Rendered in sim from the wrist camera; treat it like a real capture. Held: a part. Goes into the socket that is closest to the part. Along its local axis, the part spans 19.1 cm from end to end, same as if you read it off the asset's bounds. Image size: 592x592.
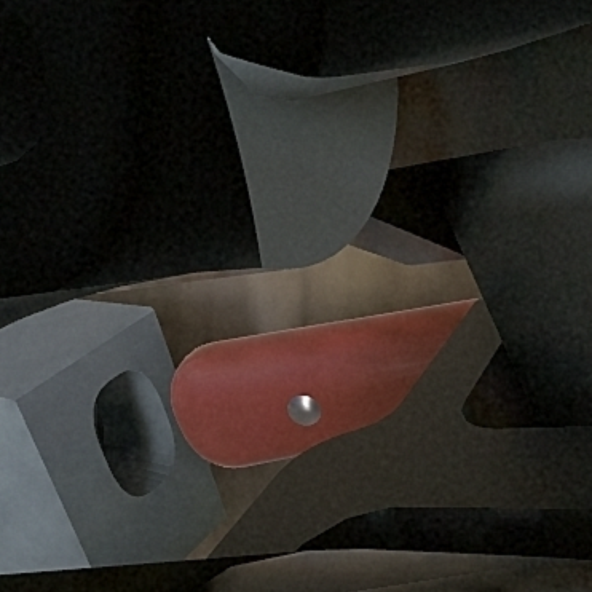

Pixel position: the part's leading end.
(182, 413)
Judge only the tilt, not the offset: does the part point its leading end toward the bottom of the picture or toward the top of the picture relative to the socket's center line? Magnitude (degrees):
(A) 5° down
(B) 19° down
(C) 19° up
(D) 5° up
B
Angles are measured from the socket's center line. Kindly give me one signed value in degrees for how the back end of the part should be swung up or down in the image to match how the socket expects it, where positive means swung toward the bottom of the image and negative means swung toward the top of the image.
+19°
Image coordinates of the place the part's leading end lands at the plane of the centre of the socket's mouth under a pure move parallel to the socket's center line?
(146, 406)
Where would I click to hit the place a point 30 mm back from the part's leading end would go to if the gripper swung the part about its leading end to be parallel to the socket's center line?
(367, 448)
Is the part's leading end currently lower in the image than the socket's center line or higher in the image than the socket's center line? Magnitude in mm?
Higher, 3.9 mm
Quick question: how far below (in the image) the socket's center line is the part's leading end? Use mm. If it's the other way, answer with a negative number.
-3.9
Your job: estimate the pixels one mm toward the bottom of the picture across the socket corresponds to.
7.5
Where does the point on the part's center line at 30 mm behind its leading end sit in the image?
(396, 375)
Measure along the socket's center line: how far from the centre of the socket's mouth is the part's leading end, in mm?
6.9 mm
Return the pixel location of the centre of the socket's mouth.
(136, 434)
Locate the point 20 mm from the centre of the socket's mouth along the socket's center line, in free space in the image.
(247, 457)
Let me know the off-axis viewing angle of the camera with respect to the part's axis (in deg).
61°
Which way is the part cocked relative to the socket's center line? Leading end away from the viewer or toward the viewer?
Toward
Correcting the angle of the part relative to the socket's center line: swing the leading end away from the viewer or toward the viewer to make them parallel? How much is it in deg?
Away, 14°
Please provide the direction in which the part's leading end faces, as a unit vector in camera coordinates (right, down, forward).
[-0.96, 0.18, 0.22]
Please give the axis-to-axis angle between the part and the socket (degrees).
23°
